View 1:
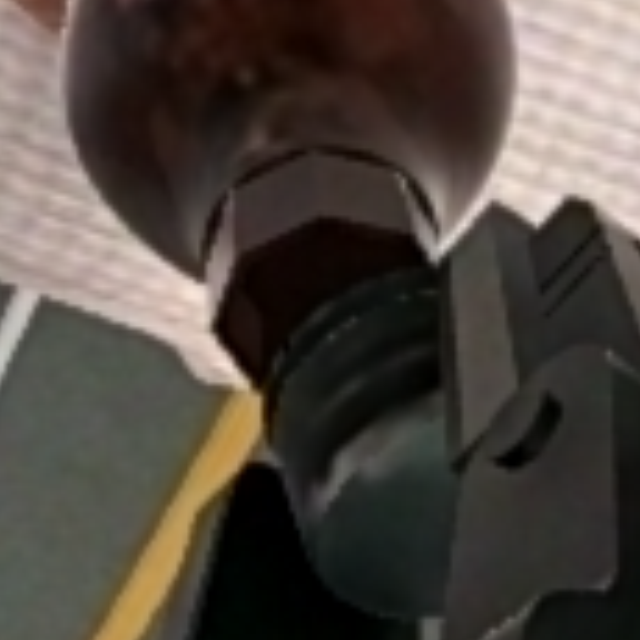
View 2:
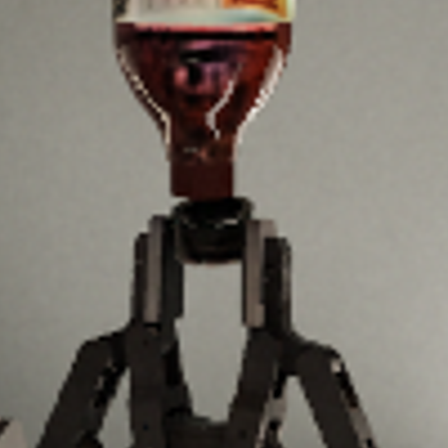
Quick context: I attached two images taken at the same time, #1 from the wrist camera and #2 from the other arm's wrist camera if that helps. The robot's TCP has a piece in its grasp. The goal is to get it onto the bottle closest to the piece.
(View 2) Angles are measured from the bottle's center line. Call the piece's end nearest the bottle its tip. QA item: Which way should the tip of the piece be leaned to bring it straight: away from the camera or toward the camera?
The tip should be leaned 7° away from the camera.
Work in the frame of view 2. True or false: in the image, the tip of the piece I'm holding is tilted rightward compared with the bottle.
False
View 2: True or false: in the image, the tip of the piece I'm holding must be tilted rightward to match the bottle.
True
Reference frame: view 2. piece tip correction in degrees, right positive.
5
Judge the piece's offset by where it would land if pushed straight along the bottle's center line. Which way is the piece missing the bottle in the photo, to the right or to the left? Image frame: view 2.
It's missing it to the right.
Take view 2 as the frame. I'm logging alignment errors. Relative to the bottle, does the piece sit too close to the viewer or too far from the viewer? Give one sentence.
It sits too far from the viewer.
